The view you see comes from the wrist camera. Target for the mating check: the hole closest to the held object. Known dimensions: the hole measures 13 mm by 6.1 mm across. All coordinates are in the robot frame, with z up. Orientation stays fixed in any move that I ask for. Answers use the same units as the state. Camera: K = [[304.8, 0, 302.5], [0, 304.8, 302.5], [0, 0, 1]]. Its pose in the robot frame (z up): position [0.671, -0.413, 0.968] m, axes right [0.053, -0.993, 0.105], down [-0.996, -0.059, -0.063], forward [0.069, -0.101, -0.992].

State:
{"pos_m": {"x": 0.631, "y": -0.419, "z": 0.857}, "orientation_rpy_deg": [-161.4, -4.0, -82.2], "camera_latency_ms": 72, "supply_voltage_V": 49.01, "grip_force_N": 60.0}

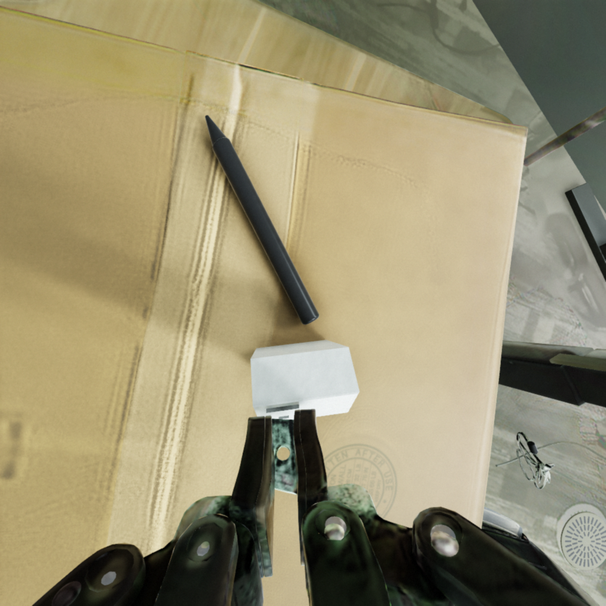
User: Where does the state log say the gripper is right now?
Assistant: {"x": 0.631, "y": -0.419, "z": 0.857}
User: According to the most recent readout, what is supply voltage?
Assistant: 49.01 V
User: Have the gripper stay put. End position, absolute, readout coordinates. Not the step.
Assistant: {"x": 0.631, "y": -0.419, "z": 0.857}
